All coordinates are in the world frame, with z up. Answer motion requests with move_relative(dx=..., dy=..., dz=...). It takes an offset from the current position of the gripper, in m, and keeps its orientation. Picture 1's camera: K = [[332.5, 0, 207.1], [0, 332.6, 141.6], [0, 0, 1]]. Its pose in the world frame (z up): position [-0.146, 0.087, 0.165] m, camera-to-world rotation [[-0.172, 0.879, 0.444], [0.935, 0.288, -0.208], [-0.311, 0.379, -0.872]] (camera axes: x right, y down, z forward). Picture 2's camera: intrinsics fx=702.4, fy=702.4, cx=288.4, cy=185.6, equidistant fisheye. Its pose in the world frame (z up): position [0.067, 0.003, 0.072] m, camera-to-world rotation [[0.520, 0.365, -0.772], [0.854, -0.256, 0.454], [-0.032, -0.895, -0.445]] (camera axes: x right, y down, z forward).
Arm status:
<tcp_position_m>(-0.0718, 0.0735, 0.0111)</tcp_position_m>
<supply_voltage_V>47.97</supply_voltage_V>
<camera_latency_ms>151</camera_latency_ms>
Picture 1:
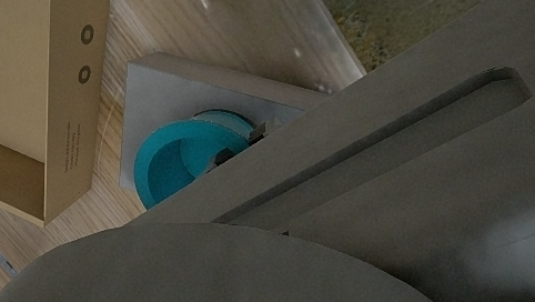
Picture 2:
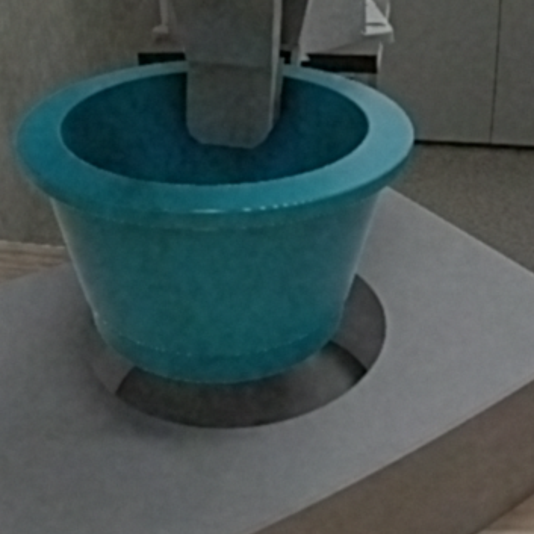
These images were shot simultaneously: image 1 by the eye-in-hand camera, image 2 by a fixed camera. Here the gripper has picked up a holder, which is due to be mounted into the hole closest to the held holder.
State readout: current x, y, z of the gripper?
(-0.0718, 0.0735, 0.0111)
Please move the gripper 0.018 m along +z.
move_relative(dx=0.0000, dy=0.0000, dz=0.0180)
